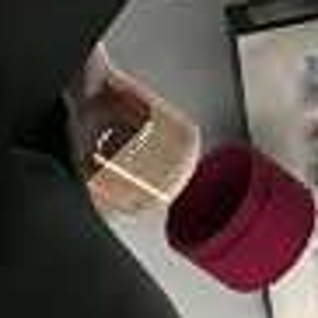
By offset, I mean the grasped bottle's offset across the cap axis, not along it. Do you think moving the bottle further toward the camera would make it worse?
No

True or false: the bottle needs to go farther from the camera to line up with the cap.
False

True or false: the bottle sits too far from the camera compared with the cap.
True

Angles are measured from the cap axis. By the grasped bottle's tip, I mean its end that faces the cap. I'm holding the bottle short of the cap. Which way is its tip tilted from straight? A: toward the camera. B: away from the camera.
B

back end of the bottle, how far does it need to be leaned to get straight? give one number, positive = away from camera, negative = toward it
+8°

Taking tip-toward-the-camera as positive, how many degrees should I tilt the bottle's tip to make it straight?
8 degrees

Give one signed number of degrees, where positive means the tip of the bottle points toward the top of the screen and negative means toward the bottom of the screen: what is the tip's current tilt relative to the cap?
4

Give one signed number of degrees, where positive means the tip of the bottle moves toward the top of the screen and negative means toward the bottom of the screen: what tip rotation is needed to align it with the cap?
-4

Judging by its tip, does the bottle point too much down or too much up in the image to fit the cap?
up
